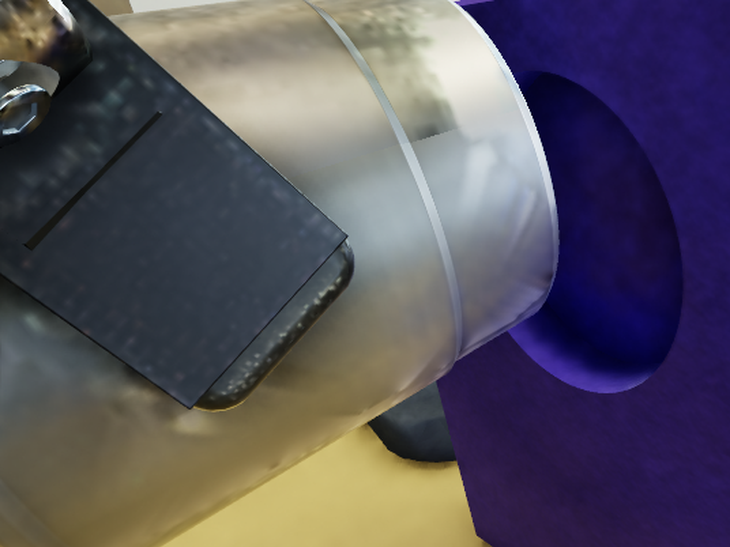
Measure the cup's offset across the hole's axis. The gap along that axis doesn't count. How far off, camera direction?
2.7 mm too far from the camera.

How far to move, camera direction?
2.7 mm toward the camera.

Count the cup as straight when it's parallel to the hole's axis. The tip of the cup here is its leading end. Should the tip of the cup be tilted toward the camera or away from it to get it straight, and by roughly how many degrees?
Away from the camera, 11°

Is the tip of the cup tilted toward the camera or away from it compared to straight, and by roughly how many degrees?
Toward the camera, 11°

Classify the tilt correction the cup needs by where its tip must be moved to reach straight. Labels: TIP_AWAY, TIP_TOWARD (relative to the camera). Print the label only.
TIP_AWAY

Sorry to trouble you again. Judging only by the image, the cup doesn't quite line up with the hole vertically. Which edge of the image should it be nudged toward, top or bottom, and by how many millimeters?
Bottom, 16.4 mm

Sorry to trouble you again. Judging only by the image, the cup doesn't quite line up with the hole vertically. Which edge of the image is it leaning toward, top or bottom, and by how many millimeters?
Top, 16.4 mm
